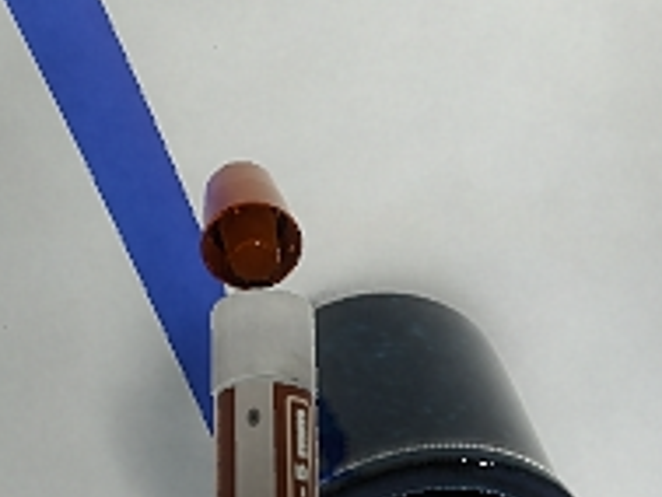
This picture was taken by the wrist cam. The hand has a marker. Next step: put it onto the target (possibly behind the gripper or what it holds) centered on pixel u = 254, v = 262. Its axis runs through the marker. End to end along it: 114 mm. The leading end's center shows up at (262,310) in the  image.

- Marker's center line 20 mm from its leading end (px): (265,416)
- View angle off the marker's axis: 64°
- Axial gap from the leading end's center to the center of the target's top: 5.7 mm
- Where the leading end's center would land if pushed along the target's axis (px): (259,294)

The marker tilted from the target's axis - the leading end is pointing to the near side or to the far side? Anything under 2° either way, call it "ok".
Near side

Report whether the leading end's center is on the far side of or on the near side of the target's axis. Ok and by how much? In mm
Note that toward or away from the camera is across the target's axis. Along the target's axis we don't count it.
6.8 mm to the far side

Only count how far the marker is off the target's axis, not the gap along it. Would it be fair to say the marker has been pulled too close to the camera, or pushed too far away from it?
pushed
